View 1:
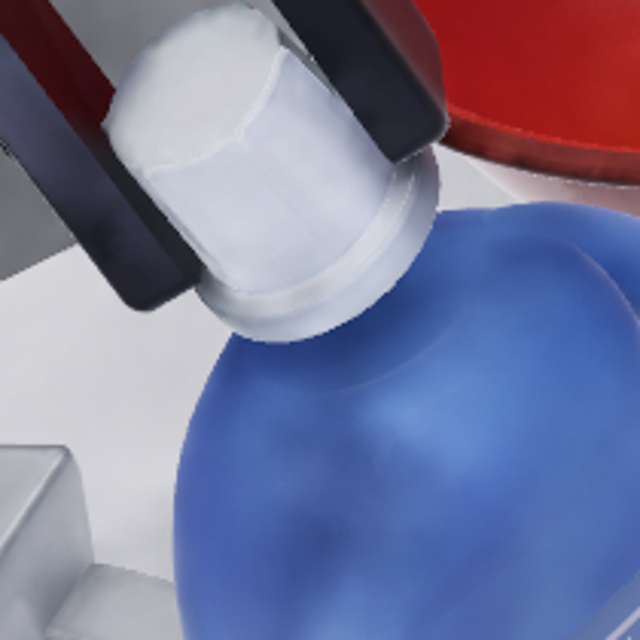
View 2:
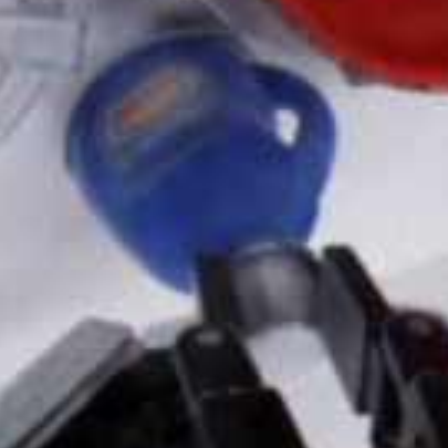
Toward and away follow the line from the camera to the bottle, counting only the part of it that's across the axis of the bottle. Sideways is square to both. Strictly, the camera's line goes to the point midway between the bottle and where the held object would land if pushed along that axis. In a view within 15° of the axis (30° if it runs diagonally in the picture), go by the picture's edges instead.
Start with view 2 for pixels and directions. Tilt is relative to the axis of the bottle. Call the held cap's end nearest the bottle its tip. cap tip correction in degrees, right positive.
-16
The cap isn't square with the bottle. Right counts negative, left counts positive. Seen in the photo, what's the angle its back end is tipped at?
16°
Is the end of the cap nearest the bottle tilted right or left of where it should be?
right
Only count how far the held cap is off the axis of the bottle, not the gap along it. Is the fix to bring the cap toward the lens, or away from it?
Toward the lens, 2.2 mm.
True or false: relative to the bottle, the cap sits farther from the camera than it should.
True
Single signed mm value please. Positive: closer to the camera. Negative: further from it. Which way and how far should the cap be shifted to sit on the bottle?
2.2
